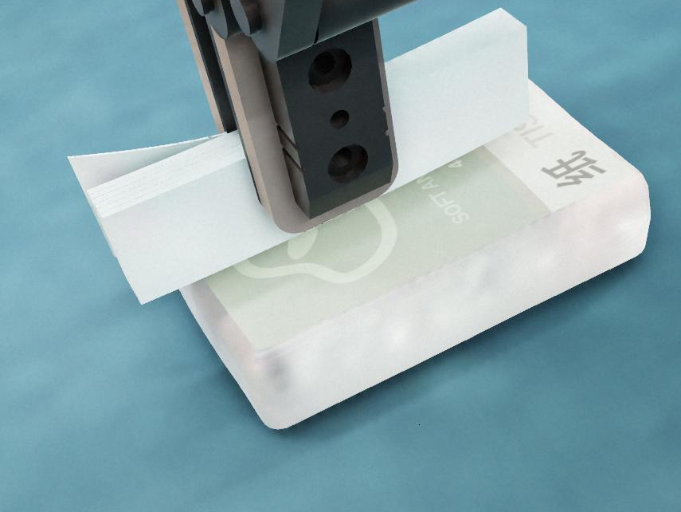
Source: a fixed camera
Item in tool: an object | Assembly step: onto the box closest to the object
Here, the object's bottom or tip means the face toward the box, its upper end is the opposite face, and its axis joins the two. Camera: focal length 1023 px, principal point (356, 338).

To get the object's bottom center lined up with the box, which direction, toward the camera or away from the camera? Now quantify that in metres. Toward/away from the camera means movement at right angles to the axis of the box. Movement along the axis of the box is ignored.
Away, 0.0056 m
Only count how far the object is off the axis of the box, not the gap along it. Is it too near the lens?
Yes
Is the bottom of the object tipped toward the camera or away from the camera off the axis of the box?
Away
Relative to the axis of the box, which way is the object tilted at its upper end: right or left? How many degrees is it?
Left, 0.6 deg
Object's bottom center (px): (330, 193)
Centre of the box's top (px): (384, 179)
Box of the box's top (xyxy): [146, 47, 644, 353]
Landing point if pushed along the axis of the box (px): (333, 208)
